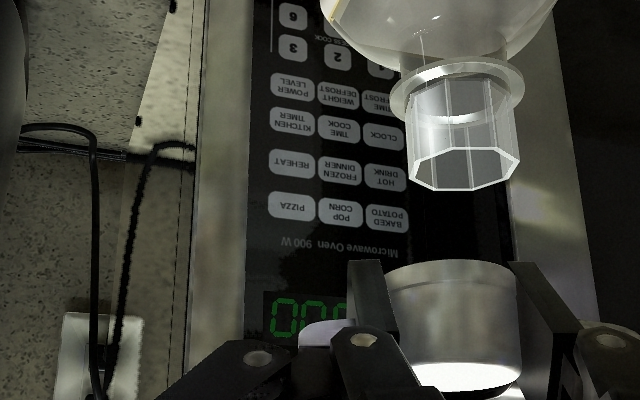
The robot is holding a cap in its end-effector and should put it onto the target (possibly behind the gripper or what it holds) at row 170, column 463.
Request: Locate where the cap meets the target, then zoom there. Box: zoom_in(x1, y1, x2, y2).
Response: zoom_in(250, 10, 640, 400)
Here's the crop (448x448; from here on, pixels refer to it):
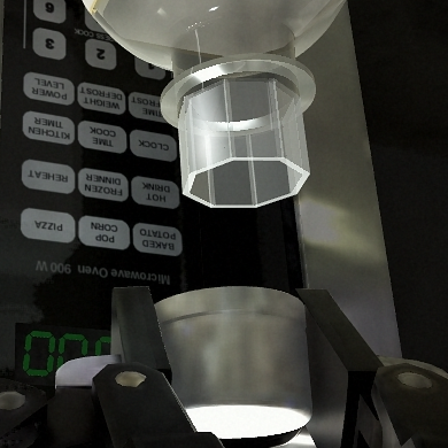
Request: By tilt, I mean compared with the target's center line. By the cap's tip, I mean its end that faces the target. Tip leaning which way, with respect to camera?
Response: Away from the camera.
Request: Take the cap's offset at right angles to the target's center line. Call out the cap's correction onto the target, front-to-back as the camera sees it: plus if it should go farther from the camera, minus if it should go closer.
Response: -2 mm
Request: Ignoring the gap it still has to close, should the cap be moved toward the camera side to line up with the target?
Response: Yes
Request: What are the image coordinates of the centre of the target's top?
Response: (244, 184)
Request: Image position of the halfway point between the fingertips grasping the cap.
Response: (215, 331)
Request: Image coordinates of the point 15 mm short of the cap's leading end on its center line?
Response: (228, 388)
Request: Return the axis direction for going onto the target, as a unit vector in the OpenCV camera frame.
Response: [-0.01, -0.93, 0.38]
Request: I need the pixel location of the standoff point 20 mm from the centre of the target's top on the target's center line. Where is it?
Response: (253, 276)
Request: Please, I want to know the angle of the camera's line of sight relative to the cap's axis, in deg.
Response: 71
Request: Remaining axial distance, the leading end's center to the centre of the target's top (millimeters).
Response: 27 mm
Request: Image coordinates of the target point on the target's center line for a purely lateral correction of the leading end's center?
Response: (256, 310)
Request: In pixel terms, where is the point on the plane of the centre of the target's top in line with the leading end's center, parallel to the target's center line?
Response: (213, 190)
